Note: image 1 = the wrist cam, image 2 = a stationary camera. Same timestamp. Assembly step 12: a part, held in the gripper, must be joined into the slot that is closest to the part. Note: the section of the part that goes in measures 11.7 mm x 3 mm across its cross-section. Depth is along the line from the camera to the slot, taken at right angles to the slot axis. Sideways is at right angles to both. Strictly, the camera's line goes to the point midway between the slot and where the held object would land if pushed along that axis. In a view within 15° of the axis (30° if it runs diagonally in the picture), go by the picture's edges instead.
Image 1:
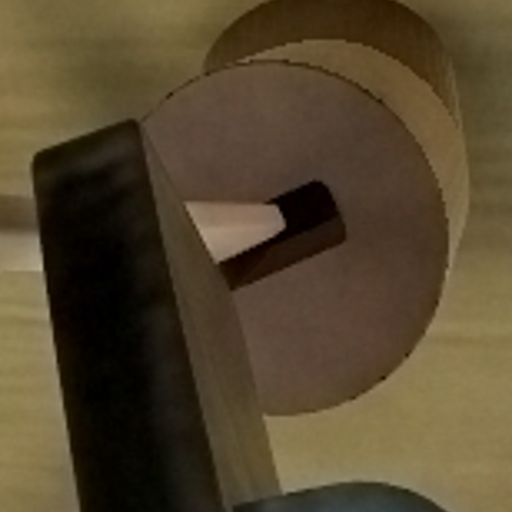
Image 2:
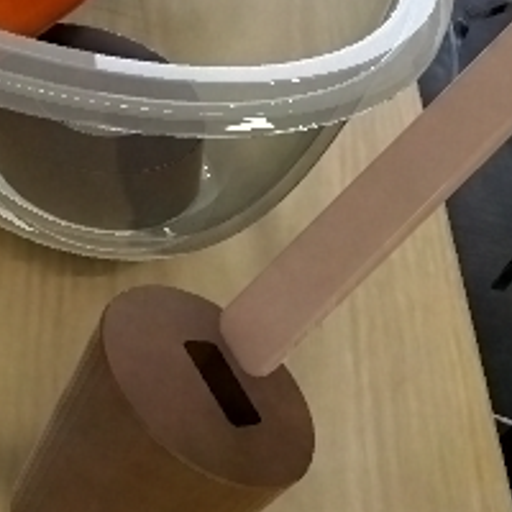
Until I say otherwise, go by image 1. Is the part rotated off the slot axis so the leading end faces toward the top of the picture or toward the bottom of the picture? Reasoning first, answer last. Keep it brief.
Leading end at (238, 237)
50 mm back along its center line: (99, 236)
If it were straight, that would be at (127, 338)
The difference has a component of 99.8 px toward the top of the picture
At about 12.6 px/mm, that's 99.8 / 12.6 = 7.9 mm
Its rear end leans asin(7.9 / 50) = 9° that way, so its leading end points toward the bottom of the picture
So: Down
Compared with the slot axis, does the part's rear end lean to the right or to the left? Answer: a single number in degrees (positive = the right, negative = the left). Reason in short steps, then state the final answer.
Leading end at (238, 237)
50 mm back along its center line: (99, 236)
If it were straight, that would be at (127, 338)
The difference has a component of 30.7 px to the left
At about 12.02 px/mm, that's 30.7 / 12.02 = 2.6 mm
Its rear end leans asin(2.6 / 50) = 3° that way, so its leading end points to the right
So: -3
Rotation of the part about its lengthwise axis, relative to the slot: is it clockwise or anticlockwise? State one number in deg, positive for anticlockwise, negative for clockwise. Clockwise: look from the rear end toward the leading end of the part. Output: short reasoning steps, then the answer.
Across its leading end, its midline runs from (233, 225) to (244, 250)
Matched to the slot, that would run from (233, 224) to (244, 251)
So it's rolled about 2° anticlockwise
So: 2
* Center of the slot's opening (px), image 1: (271, 236)
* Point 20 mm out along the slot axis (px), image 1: (239, 269)
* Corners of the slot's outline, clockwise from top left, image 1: (192, 234), (323, 176), (351, 239), (219, 297)
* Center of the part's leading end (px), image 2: (235, 353)
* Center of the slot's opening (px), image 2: (223, 382)
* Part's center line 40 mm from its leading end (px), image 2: (471, 119)
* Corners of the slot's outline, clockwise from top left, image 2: (180, 340), (214, 341), (264, 423), (232, 428)
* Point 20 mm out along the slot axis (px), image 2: (305, 283)
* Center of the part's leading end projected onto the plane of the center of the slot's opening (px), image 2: (222, 369)
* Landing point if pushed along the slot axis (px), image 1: (245, 232)
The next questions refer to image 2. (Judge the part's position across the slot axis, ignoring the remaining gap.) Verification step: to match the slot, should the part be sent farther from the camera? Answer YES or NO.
NO
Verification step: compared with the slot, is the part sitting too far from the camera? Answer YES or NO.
YES
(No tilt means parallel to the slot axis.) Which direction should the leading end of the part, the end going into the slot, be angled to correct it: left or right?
right
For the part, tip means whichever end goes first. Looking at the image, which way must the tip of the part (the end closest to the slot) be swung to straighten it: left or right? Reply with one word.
right
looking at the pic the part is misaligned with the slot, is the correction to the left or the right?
to the right
